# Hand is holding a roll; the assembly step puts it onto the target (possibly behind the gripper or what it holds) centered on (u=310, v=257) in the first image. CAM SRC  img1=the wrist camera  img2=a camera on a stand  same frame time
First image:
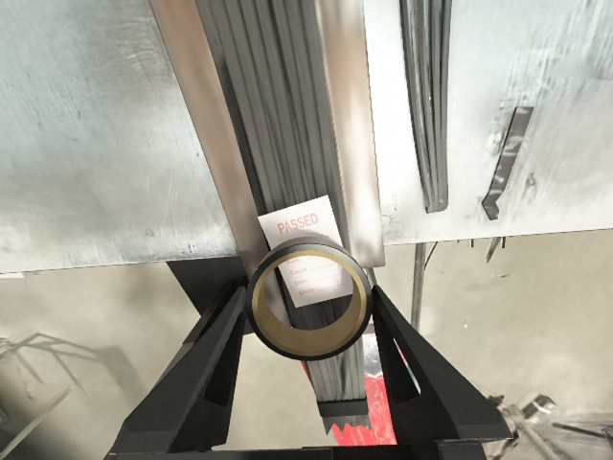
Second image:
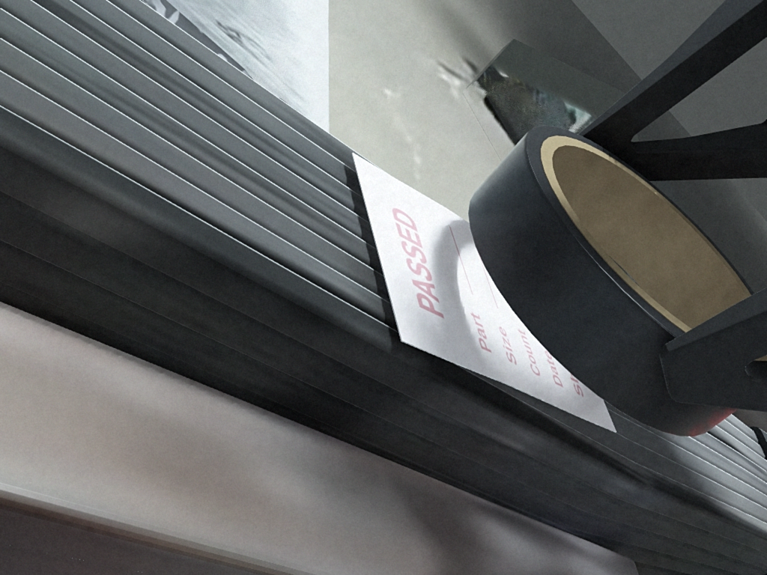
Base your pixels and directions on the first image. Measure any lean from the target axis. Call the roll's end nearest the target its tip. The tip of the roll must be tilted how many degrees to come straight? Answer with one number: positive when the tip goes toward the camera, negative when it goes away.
+11°
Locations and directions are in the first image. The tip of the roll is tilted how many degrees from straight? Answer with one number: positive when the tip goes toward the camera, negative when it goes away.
-11°
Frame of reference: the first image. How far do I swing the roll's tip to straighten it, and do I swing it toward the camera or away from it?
11°, toward the camera
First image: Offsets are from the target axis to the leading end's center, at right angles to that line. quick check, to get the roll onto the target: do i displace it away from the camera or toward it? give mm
toward the camera, 18 mm
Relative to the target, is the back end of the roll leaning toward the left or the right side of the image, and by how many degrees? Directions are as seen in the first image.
Toward the right side, 2 degrees
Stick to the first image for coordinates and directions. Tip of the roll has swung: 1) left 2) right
1
